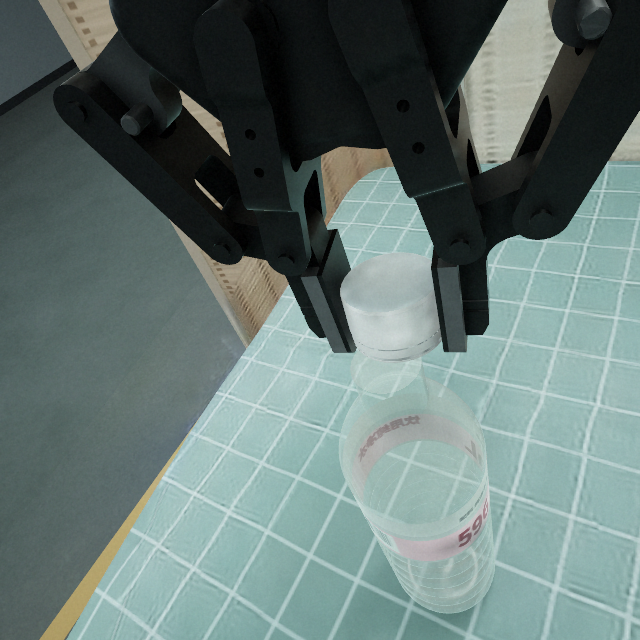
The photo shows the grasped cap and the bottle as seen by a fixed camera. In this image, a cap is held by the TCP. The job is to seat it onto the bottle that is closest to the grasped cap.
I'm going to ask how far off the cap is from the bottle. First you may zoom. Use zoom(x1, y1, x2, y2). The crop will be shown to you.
zoom(320, 220, 540, 440)
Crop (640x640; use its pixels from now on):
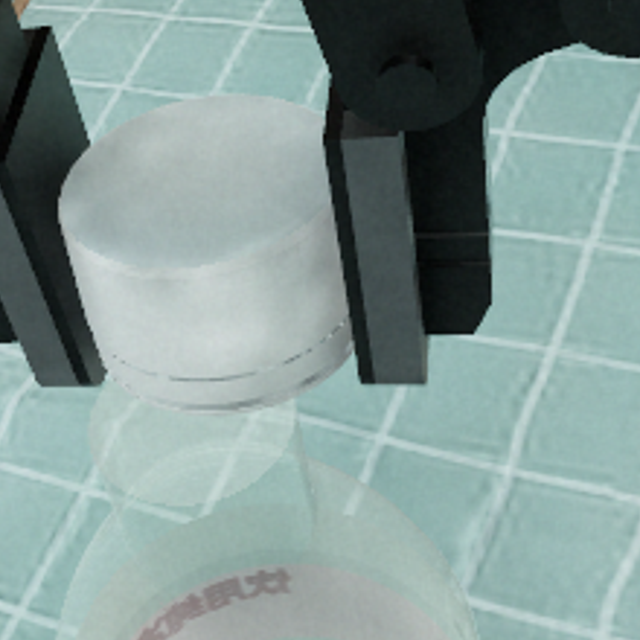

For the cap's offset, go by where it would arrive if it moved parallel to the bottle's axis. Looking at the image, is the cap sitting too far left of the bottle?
No

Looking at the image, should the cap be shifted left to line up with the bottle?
Yes

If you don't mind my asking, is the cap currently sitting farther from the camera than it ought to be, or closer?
closer

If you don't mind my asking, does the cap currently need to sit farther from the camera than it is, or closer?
farther
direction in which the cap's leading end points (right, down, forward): [0.26, 0.75, 0.61]

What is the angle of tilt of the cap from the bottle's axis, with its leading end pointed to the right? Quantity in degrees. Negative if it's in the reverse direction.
-1
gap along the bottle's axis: 18.2 mm
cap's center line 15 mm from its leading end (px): (207, 216)

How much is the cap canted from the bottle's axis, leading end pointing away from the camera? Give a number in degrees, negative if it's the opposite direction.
-6
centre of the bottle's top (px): (189, 418)
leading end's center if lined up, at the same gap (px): (161, 322)
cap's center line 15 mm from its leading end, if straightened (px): (207, 226)
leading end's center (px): (230, 319)
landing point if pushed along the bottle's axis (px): (254, 417)
